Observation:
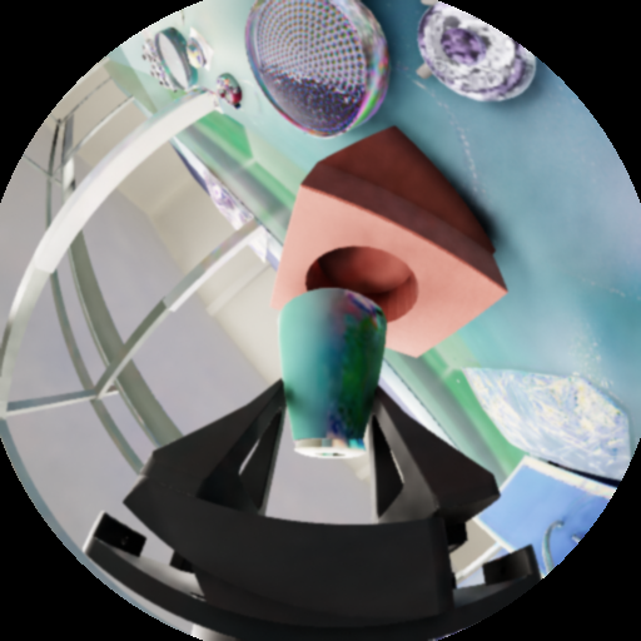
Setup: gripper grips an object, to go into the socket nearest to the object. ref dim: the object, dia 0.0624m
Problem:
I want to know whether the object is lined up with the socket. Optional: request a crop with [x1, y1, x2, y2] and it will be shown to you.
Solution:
[220, 180, 510, 470]
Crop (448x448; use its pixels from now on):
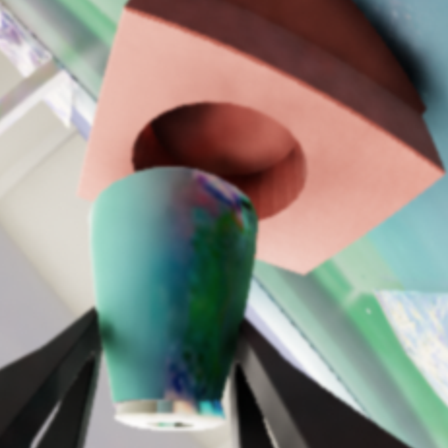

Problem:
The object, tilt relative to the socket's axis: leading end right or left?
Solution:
left

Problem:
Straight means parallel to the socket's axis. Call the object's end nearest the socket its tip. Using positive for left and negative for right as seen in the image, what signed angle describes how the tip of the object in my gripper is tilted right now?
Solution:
8°

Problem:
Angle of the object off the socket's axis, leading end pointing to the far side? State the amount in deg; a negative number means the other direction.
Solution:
5

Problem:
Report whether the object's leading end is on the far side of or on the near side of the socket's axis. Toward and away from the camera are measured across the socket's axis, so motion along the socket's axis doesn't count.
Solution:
far side

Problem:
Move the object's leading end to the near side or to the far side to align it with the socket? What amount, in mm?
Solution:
near side, 15.9 mm
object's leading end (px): (173, 222)
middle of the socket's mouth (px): (218, 173)
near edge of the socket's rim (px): (233, 102)
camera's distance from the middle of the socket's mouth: 13.3 cm
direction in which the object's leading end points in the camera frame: [0.06, -0.77, 0.64]

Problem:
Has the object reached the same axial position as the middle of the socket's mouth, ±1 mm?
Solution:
no
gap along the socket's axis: 13.8 mm
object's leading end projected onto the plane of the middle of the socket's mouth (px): (179, 194)
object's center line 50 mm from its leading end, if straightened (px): (145, 352)
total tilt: 10°
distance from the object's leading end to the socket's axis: 20.7 mm
